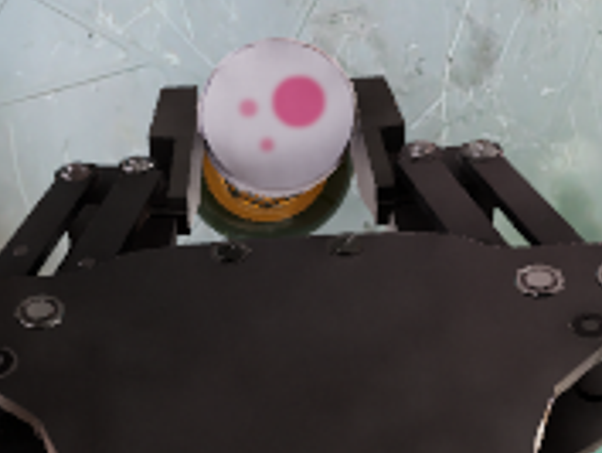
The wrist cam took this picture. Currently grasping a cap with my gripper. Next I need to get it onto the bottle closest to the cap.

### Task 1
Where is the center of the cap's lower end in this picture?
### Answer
(275, 125)

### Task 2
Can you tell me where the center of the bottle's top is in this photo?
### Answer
(266, 161)

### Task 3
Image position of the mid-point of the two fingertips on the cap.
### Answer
(274, 120)

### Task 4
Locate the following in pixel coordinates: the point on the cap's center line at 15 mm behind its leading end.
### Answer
(277, 116)

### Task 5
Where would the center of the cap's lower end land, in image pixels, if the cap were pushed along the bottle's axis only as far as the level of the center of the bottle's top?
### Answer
(273, 130)

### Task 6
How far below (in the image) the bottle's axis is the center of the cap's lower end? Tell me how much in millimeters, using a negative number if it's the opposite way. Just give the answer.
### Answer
-7.5

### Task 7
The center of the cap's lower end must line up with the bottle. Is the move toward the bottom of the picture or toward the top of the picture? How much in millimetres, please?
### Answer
down, 7.5 mm

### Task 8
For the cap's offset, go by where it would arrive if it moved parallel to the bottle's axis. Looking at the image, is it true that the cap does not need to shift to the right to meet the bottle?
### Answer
Yes
